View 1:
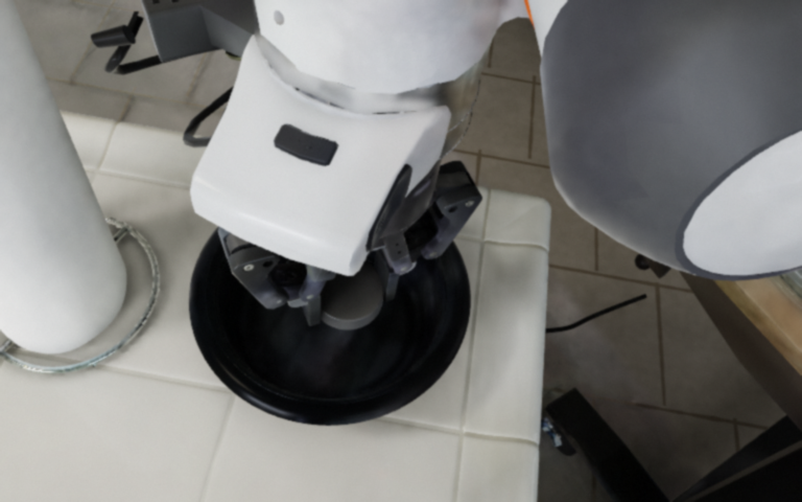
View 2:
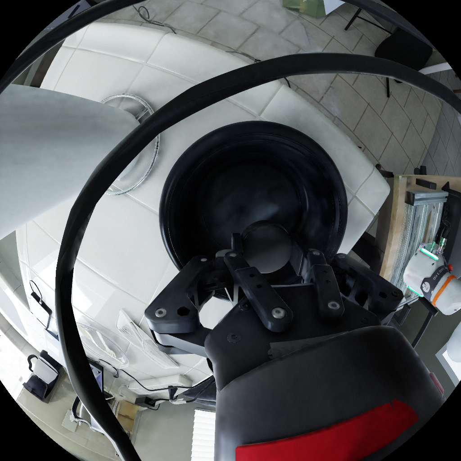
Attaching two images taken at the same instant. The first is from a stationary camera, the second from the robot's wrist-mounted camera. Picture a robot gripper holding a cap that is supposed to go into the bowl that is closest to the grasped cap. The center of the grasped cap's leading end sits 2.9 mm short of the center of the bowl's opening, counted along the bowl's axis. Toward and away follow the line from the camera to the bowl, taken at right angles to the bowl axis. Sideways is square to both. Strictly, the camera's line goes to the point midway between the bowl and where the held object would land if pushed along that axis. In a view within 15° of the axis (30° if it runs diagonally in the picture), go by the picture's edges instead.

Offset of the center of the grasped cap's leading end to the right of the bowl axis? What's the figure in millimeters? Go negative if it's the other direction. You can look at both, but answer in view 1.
+10.3
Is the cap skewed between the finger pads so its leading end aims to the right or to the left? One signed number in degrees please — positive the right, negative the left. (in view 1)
0
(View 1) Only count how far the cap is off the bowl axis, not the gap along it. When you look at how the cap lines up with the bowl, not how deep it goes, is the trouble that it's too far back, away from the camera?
No
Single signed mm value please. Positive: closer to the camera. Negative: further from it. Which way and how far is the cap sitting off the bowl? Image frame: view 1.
11.4
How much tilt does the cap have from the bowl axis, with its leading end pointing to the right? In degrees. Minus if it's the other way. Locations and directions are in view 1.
0
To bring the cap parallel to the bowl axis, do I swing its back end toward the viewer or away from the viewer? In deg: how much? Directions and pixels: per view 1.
0°
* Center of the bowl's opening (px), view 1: (331, 283)
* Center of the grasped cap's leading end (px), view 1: (347, 297)
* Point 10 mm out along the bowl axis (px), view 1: (331, 276)
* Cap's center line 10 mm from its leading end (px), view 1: (347, 290)
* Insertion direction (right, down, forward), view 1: [-0.09, 0.52, 0.85]
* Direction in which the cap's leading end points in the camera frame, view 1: [-0.10, 0.52, 0.85]
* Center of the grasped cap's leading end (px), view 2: (264, 244)
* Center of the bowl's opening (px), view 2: (259, 227)
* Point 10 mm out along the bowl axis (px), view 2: (260, 232)
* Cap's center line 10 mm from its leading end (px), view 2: (266, 249)
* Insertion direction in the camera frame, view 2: [0.00, -0.37, 0.93]
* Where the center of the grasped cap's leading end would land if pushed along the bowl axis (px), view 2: (263, 242)
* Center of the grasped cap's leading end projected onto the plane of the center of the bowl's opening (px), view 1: (347, 299)
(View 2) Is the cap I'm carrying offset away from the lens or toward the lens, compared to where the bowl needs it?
It's offset away from the lens.
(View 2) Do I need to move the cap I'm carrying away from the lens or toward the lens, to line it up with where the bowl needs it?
I need to move it toward the lens.
